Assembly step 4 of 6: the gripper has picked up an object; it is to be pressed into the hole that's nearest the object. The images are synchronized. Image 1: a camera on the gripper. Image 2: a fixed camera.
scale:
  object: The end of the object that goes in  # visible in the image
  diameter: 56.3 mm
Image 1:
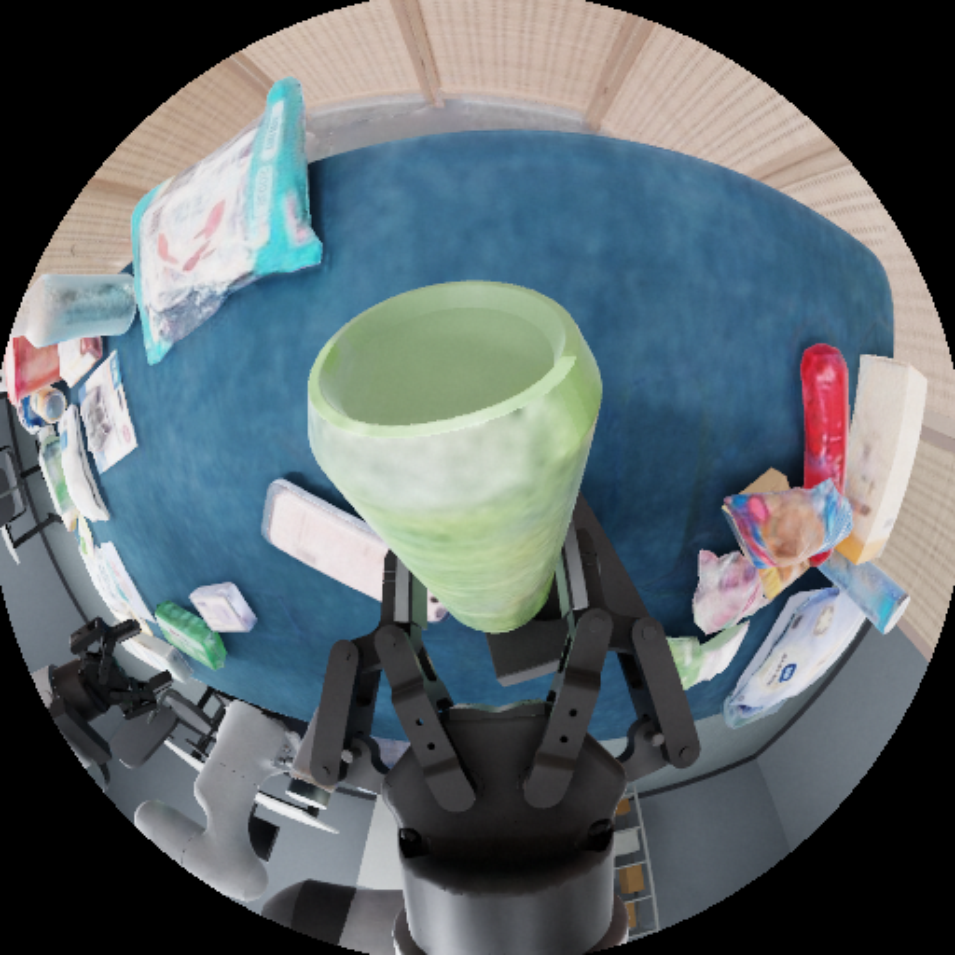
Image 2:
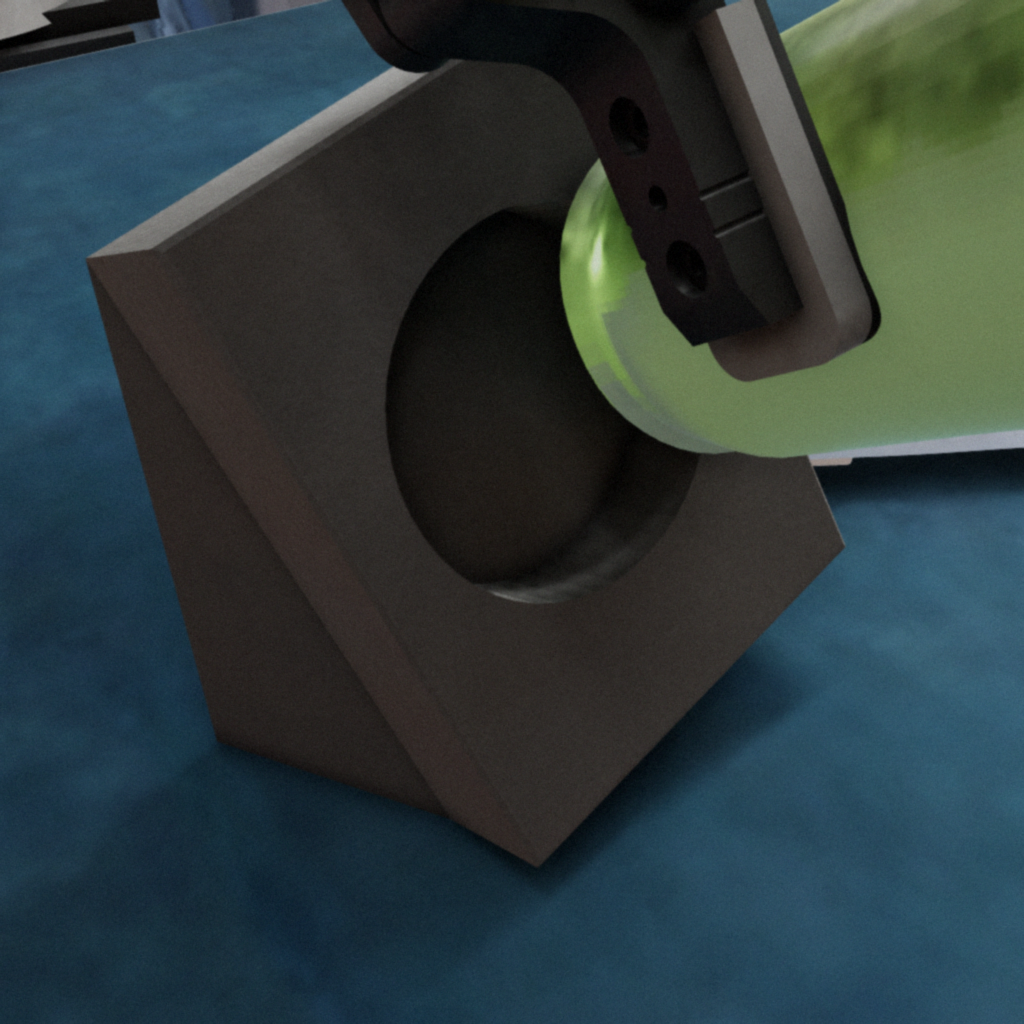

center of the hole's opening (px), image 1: [546, 570]
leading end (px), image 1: [496, 585]
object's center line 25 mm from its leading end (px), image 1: [493, 570]
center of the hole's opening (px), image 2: [560, 405]
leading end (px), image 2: [704, 286]
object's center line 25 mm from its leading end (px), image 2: [810, 253]
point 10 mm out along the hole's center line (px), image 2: [602, 408]
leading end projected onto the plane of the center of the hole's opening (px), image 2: [673, 287]
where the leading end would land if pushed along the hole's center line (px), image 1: [498, 590]

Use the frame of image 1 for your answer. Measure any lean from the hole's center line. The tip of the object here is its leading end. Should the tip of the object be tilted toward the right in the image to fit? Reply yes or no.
yes

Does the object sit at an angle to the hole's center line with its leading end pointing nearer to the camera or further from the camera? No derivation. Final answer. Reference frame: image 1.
further

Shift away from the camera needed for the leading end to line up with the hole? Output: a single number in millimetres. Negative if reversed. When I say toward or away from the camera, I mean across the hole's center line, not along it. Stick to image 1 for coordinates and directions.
7

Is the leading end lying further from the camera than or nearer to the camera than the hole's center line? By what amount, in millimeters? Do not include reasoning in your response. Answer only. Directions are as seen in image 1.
nearer, 7 mm

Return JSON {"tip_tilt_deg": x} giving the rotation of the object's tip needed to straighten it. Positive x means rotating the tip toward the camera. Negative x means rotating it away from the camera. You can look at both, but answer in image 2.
{"tip_tilt_deg": 8}
